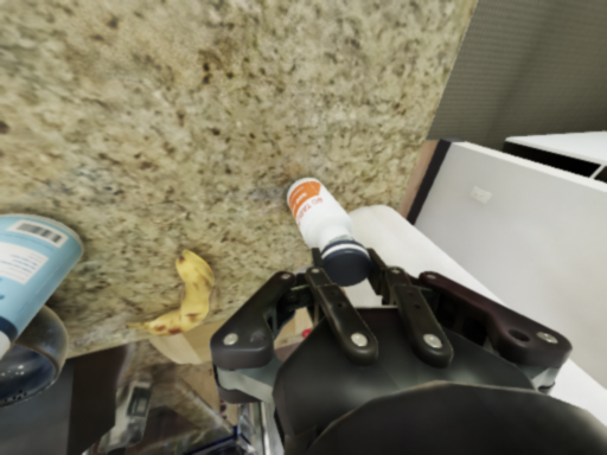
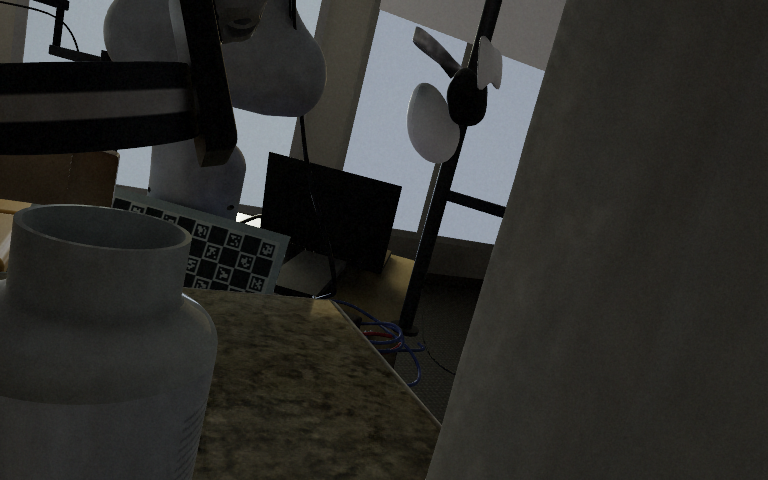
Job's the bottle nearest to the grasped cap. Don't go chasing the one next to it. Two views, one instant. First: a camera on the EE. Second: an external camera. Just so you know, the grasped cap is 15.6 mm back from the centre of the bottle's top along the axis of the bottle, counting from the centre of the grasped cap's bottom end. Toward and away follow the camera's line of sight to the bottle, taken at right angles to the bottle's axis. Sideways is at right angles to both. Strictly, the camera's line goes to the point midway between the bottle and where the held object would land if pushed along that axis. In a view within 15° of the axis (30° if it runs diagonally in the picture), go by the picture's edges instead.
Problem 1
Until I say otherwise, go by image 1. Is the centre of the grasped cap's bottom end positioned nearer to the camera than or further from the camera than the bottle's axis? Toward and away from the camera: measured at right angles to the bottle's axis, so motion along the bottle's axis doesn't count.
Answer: nearer
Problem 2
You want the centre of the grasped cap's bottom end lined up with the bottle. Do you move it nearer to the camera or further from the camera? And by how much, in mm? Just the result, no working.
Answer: 6.4 mm further
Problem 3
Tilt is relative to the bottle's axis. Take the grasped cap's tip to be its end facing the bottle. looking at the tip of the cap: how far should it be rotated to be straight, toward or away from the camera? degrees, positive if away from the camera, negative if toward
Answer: -9.5°
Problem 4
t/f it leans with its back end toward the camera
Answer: true
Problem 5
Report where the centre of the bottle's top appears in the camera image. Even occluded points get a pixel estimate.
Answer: [339, 248]
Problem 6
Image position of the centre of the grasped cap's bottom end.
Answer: [343, 257]
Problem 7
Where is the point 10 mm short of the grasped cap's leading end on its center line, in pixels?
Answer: [345, 267]
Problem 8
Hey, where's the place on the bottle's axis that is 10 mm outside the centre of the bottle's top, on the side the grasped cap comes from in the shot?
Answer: [344, 256]
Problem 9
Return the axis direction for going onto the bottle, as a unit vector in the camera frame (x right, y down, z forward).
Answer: [-0.29, -0.59, 0.76]
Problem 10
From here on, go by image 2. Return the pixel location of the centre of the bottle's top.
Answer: [109, 225]
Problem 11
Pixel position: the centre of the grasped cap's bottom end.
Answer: [96, 141]
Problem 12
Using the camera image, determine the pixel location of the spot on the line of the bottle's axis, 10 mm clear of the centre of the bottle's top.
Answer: [116, 177]
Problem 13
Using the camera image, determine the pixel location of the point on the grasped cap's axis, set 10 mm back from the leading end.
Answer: [86, 89]
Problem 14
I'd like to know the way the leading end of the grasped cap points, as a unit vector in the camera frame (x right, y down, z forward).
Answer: [0.03, 0.95, 0.30]
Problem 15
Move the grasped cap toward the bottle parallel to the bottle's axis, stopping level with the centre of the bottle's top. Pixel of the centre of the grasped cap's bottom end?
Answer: [86, 216]
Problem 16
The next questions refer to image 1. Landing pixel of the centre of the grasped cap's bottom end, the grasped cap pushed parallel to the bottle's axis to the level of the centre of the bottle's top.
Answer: [335, 245]
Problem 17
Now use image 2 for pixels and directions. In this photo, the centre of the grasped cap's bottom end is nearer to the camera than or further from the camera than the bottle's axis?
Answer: further
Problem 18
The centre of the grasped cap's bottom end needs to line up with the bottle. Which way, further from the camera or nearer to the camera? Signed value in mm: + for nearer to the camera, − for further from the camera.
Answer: 5.0
